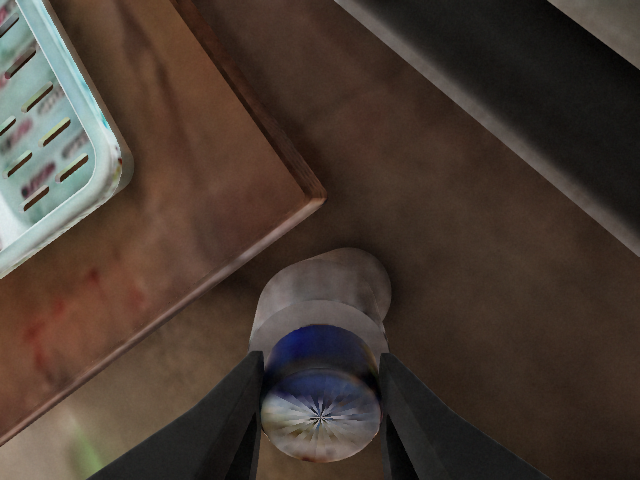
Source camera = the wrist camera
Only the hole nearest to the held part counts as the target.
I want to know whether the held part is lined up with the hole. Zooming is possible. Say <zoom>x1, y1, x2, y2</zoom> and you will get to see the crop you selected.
<zoom>150, 160, 430, 440</zoom>
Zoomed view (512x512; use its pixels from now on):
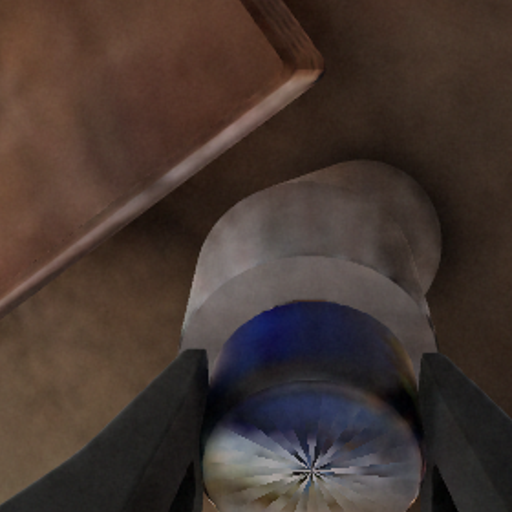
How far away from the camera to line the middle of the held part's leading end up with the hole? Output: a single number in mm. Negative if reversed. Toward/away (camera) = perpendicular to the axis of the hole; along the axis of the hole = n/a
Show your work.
Leading end at [312, 390], hole at [308, 372]
Gap along the axis ≈ 29.3 mm
Pushed straight in, it lands at [308, 289]
Its miss has a component of 83.1 px towards the camera
Scale that way ≈ 4.72 px/mm
Offset = 83.1 / 4.72 = 17.6 mm
=> 17.6
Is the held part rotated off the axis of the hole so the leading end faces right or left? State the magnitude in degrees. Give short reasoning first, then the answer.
Leading end at [312, 390]
10 mm back along its center line: [312, 437]
If it were straight, that would be at [314, 436]
The difference has a component of 2.0 px left
At about 7.44 px/mm, that's 2.0 / 7.44 = 0.3 mm
Its back end leans asin(0.3 / 10) = 2° that way, so its leading end points right
=> Right, 2 degrees
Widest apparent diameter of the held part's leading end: 205 px
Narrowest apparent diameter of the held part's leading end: 169 px
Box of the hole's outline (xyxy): [225, 299, 391, 440]
